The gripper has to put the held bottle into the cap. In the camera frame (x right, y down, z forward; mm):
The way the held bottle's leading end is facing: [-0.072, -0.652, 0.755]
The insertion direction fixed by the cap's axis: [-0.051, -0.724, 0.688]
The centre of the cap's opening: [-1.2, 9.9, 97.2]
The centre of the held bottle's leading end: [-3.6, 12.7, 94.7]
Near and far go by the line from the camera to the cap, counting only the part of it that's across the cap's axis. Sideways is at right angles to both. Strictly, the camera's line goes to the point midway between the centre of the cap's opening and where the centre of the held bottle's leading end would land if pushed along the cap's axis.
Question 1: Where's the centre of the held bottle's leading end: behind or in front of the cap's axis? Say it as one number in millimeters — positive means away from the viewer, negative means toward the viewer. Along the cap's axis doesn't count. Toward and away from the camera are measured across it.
0

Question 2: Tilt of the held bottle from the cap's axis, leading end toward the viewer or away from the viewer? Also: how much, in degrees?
5.6° away

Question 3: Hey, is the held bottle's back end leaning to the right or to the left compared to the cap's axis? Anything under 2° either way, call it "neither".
neither

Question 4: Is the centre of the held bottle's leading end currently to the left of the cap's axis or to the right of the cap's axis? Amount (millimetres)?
3 mm left
